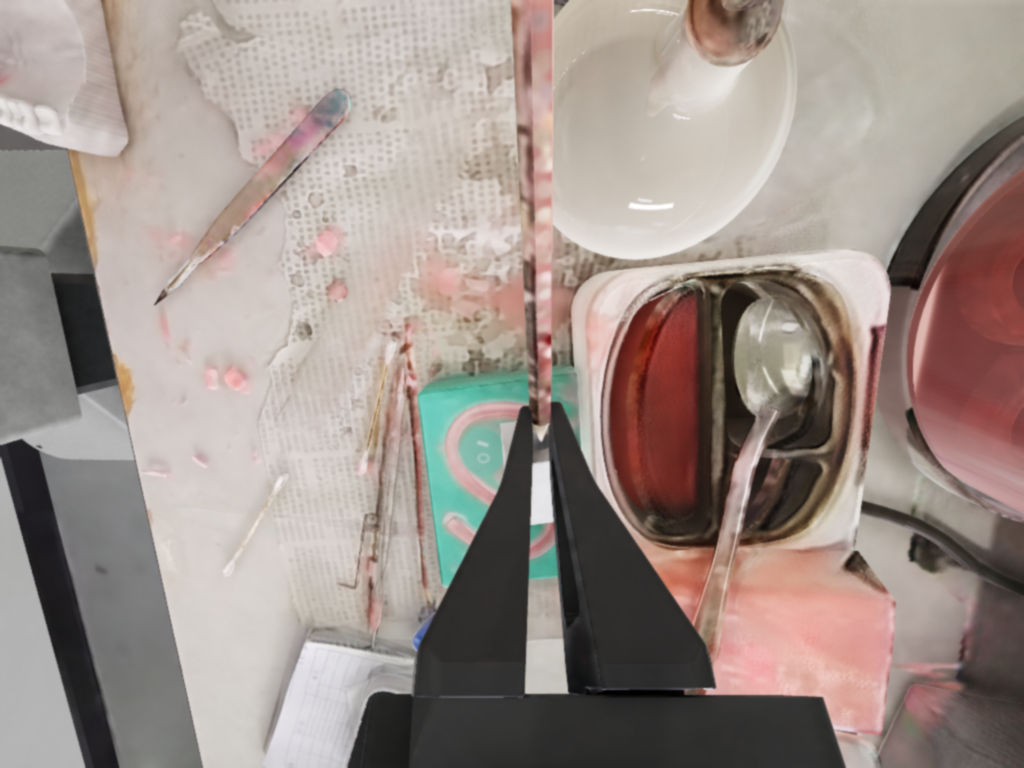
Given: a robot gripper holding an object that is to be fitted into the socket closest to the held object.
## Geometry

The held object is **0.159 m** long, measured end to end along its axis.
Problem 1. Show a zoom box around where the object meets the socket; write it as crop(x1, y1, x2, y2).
crop(470, 370, 590, 490)
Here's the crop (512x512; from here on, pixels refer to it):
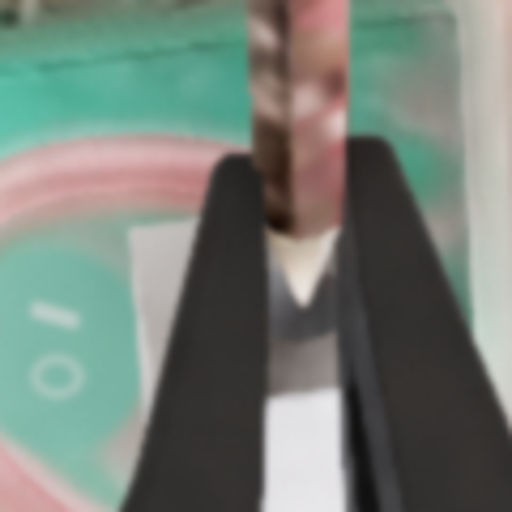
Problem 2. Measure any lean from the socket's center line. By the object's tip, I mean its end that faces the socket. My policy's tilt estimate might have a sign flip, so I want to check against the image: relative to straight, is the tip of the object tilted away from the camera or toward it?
The tip is tilted away from the camera.
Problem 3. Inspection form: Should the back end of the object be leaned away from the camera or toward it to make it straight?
The back end should be leaned 2° away from the camera.
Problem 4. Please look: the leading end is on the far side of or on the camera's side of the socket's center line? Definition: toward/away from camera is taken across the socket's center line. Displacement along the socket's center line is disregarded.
Camera's side
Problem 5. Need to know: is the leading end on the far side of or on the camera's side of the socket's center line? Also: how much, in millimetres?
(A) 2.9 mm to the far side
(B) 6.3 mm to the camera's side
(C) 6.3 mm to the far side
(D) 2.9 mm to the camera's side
B
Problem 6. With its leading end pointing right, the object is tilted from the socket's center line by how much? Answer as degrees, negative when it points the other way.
1
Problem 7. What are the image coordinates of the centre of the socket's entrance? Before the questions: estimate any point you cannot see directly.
(299, 301)
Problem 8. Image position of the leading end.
(303, 303)
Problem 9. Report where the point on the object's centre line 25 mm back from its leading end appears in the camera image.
(299, 77)
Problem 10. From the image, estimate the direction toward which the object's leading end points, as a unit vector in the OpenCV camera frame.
[0.06, 0.72, 0.69]
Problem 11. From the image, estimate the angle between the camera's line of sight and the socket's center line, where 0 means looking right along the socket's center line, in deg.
41°
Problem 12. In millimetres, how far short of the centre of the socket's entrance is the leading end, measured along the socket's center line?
7.1 mm
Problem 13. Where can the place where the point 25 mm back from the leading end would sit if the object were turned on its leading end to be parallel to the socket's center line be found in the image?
(306, 68)
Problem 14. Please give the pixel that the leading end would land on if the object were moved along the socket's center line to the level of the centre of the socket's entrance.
(302, 360)
